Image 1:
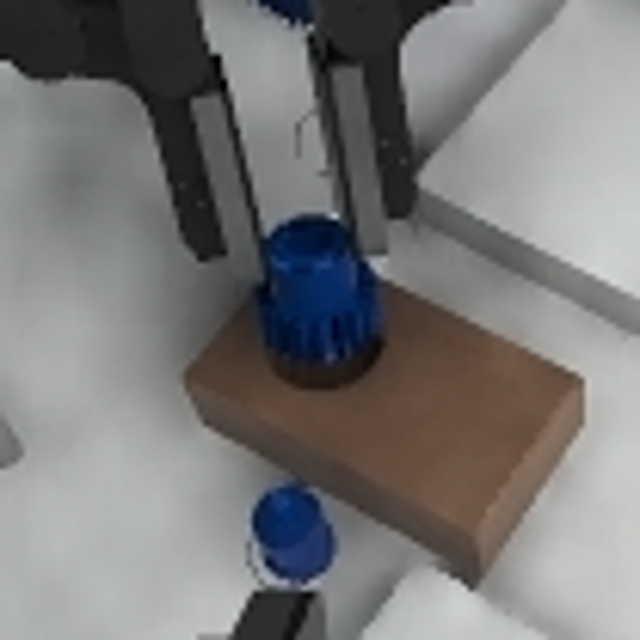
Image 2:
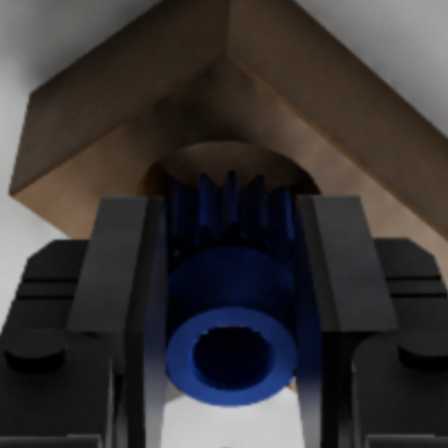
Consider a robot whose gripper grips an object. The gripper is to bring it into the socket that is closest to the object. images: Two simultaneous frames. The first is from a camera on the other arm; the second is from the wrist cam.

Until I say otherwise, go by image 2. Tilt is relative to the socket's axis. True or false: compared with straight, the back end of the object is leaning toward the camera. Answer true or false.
true

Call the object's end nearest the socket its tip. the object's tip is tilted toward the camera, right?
no

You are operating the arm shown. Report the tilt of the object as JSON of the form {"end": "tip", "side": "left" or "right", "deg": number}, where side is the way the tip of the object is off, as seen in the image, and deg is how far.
{"end": "tip", "side": "left", "deg": 4}

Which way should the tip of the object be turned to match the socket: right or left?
Right

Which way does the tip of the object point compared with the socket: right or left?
Left
